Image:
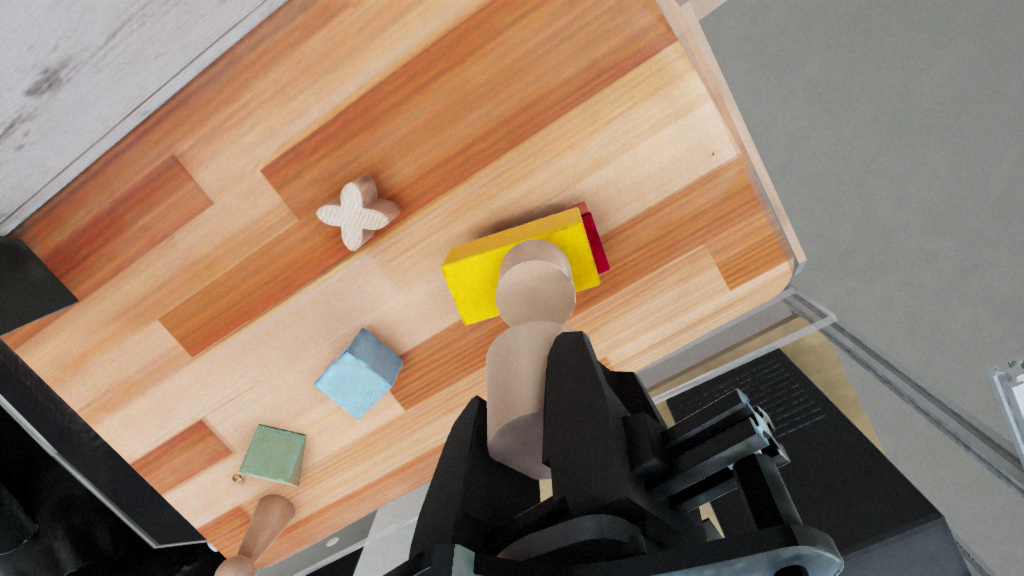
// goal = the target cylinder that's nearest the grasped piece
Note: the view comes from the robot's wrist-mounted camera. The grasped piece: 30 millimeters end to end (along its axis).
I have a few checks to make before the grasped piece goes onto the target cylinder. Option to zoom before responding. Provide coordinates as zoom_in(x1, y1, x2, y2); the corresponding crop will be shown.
zoom_in(400, 210, 650, 460)
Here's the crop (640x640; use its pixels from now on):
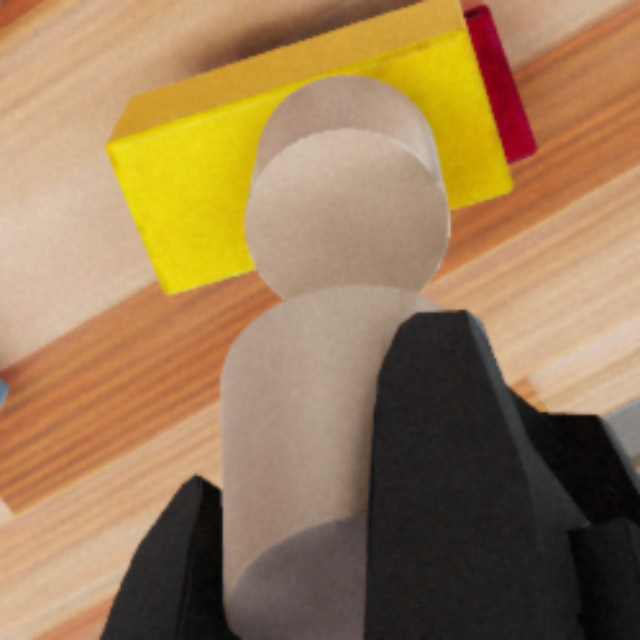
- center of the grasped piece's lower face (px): (349, 376)
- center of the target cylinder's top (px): (347, 228)
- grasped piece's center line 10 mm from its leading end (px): (357, 444)
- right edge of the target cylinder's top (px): (451, 227)
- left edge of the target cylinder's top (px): (243, 229)
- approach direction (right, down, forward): [0.04, -0.34, 0.94]
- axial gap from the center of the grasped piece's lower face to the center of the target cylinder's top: 38.4 mm
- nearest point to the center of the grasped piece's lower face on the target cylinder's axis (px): (348, 351)
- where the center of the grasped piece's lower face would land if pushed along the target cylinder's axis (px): (348, 248)
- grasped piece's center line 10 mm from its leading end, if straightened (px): (350, 420)
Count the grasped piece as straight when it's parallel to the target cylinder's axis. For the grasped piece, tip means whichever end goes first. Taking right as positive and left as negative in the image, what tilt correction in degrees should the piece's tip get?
5°
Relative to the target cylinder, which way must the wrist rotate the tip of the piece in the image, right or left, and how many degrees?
Right, 5 degrees
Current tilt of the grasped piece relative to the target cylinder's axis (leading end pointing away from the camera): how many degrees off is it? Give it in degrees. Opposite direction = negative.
-19
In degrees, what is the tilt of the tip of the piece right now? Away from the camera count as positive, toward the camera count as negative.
-19°
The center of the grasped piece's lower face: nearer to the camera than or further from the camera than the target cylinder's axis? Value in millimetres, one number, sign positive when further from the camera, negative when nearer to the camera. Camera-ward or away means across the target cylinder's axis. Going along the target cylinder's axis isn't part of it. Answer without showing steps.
+3.1
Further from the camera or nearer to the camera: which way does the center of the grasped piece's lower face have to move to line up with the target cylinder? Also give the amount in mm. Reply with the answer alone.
3.1 mm nearer
